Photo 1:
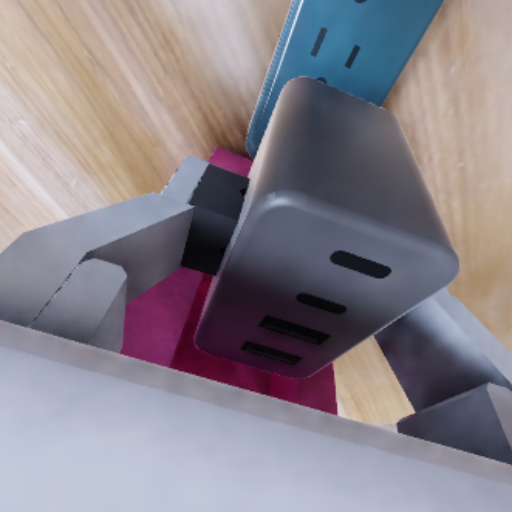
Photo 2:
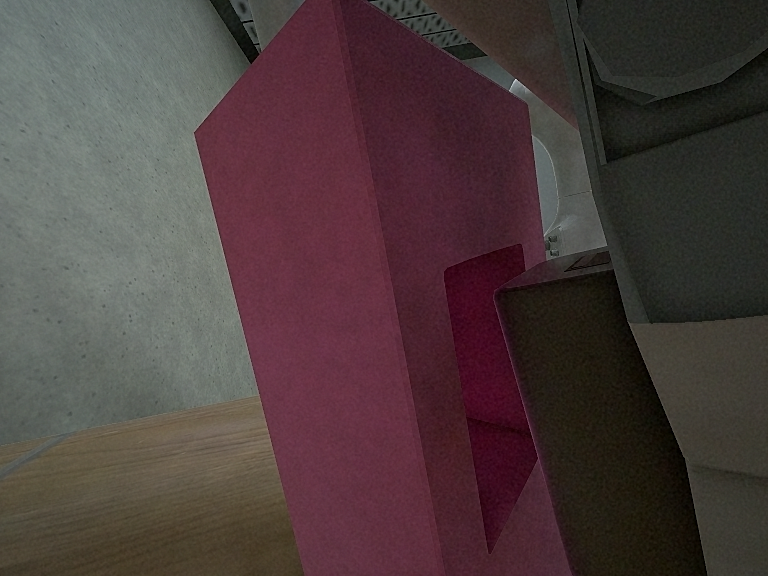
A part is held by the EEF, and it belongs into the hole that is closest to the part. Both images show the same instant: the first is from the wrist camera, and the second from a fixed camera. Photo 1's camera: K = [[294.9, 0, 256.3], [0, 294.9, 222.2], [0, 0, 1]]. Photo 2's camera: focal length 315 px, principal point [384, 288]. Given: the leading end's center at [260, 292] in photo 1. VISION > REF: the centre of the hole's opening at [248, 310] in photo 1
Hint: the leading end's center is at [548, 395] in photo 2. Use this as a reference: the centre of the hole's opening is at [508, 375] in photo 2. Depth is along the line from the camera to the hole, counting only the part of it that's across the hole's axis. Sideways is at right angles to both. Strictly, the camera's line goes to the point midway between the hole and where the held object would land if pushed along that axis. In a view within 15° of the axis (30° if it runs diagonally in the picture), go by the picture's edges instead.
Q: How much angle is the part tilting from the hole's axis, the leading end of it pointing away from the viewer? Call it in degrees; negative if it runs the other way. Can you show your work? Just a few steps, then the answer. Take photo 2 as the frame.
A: If it were straight, the part would be seen about 75° from end-on
It's seen about 72° from end-on
Its back end leans 75 - 72 = 3° toward the viewer, so its leading end points away from the viewer
Answer: 3

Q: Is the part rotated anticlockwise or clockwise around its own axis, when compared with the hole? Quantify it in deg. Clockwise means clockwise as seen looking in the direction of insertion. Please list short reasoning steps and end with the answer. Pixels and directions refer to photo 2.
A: Across its leading end, its midline runs from [514, 274] to [580, 511]
Matched to the hole, that would run from [515, 274] to [580, 512]
So it's rolled about 0°
Answer: 0 deg

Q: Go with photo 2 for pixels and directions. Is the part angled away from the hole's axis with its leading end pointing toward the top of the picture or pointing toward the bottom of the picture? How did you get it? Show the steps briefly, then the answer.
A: Leading end at [548, 395]
10 mm back along its center line: [619, 398]
If it were straight, that would be at [621, 407]
The difference has a component of 8.9 px toward the top of the picture
At about 7.0 px/mm, that's 8.9 / 7.0 = 1.3 mm
Its back end leans asin(1.3 / 10) = 7° that way, so its leading end points toward the bottom of the picture
Answer: down

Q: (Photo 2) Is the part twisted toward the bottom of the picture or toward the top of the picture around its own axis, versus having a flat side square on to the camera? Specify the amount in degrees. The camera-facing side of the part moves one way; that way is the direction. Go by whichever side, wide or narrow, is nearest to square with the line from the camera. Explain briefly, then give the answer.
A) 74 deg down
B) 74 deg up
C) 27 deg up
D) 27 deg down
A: Across its leading end, its midline runs from [514, 274] to [580, 511]
Square to the camera, that would run from [535, 277] to [565, 545]
So it's rolled about 27° toward the bottom of the picture
Answer: D

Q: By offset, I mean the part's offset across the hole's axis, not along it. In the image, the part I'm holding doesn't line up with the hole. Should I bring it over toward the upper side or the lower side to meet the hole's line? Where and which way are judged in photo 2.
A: upper

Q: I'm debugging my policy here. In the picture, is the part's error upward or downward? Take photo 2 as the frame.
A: Downward
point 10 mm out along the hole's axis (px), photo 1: [260, 290]
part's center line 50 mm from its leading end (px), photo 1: [351, 153]
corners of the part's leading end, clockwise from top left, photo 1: [233, 226], [304, 251], [297, 382], [195, 352]
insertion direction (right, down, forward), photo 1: [-0.35, 0.73, 0.59]
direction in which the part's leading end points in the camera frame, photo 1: [-0.32, 0.65, 0.69]
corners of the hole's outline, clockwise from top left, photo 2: [442, 268], [522, 241], [547, 439], [489, 557]
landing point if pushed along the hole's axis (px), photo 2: [507, 388]
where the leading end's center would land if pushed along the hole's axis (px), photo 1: [252, 305]
